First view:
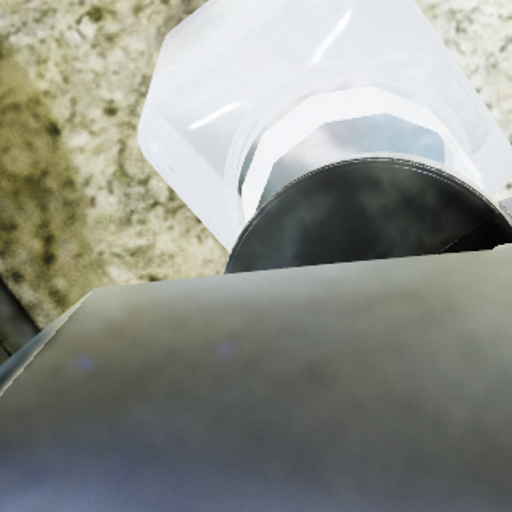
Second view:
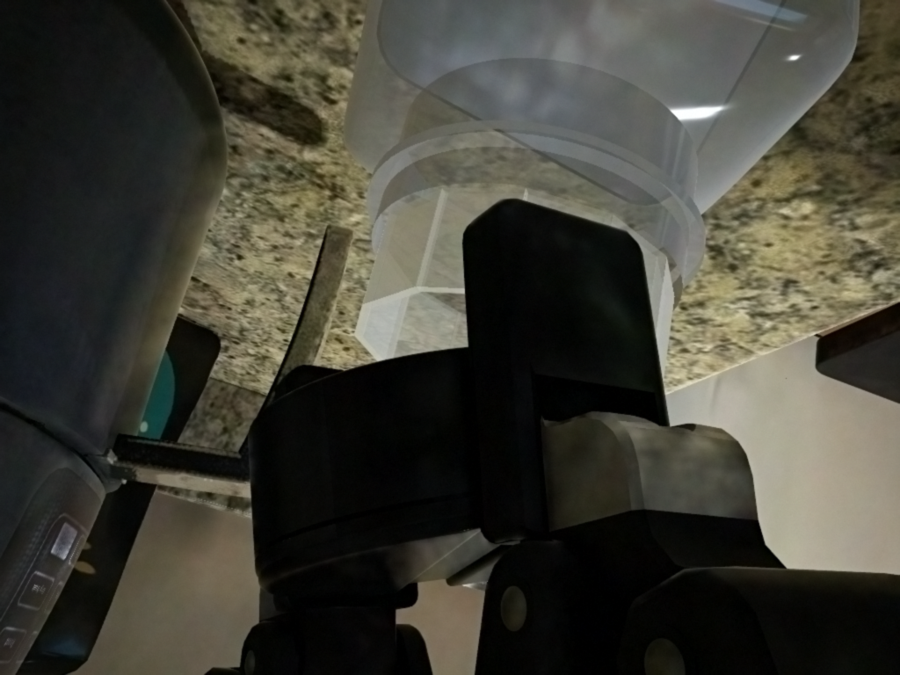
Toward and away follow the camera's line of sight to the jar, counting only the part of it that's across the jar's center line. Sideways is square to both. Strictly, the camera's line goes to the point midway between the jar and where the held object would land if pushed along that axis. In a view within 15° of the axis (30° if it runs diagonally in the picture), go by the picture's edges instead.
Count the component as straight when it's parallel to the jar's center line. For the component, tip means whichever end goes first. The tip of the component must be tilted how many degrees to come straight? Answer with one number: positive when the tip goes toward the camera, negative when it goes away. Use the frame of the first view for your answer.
+19°
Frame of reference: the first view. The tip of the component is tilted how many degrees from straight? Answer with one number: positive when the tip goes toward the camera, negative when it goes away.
-19°
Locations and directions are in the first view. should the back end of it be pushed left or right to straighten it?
right
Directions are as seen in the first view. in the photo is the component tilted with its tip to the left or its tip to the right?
right
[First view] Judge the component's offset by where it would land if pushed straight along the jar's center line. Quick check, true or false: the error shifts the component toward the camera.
False
